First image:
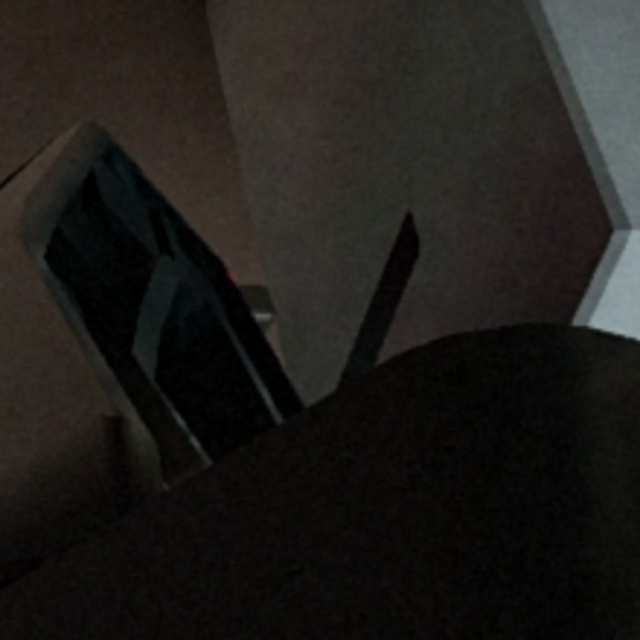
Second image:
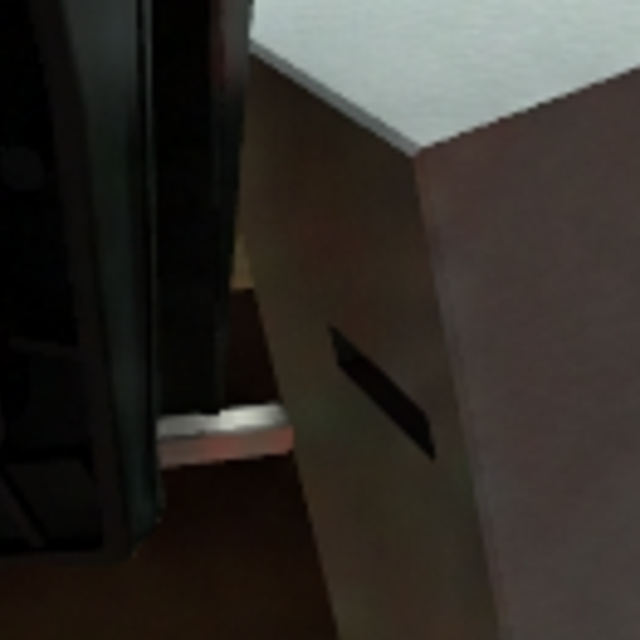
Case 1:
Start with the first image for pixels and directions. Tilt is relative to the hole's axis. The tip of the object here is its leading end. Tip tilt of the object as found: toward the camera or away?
As found, the tip is tilted 13° away from the camera.

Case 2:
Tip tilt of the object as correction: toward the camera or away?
As correction, the tip should be tilted 13° toward the camera.

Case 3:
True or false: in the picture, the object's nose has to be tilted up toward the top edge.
False

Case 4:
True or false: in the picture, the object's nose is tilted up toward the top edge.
True

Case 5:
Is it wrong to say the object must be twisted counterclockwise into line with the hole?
No

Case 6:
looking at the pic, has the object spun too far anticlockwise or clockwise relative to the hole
clockwise

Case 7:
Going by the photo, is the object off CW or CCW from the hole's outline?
It's off 11° CW.
